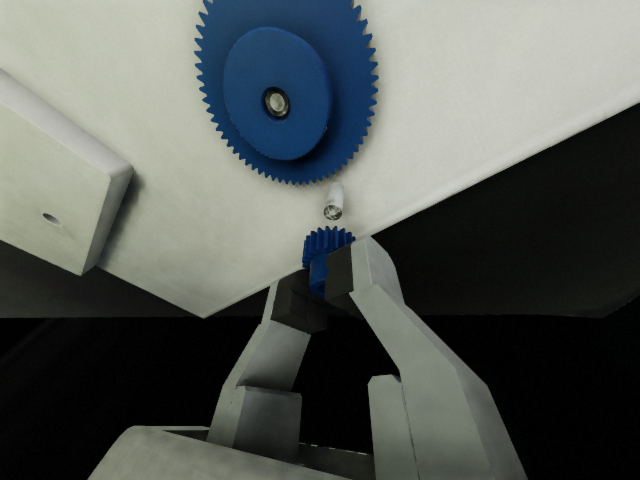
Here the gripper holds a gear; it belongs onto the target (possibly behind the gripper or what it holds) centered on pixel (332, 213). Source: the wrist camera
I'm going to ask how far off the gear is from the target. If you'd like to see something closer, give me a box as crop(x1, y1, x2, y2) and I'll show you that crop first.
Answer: crop(280, 180, 380, 280)
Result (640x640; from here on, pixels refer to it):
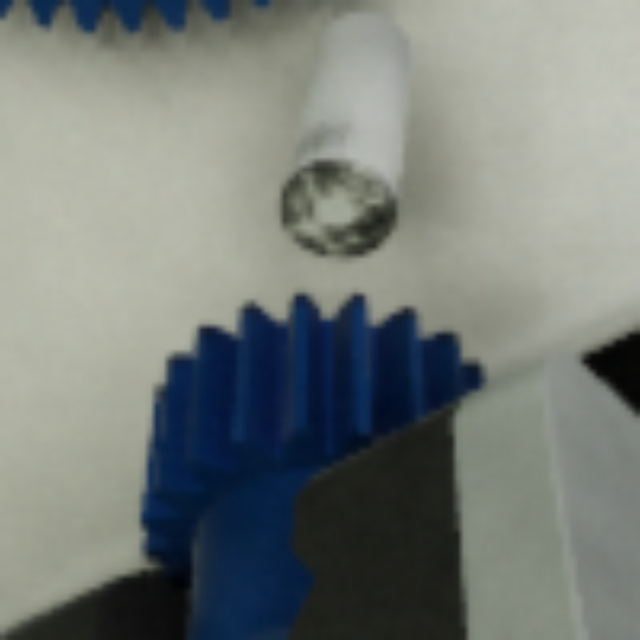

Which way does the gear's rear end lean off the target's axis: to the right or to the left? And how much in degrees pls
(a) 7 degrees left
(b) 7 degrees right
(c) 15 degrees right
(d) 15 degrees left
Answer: b

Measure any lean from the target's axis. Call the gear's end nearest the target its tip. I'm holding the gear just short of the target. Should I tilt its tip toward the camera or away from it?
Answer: Away from the camera.

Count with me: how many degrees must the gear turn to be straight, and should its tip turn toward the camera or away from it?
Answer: 6 degrees, away from the camera.

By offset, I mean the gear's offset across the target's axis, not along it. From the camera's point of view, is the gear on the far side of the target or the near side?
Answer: The far side

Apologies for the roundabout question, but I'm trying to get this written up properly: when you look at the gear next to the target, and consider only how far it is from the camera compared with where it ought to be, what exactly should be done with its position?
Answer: Move it closer to the camera

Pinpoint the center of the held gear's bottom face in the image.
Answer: (322,411)

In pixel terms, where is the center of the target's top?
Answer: (336,214)

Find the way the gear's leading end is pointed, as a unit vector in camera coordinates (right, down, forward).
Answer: [0.03, -0.75, 0.66]

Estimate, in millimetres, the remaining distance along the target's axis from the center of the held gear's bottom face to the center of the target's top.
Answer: 8.9 mm

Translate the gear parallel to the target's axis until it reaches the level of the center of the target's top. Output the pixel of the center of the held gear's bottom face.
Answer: (335,325)
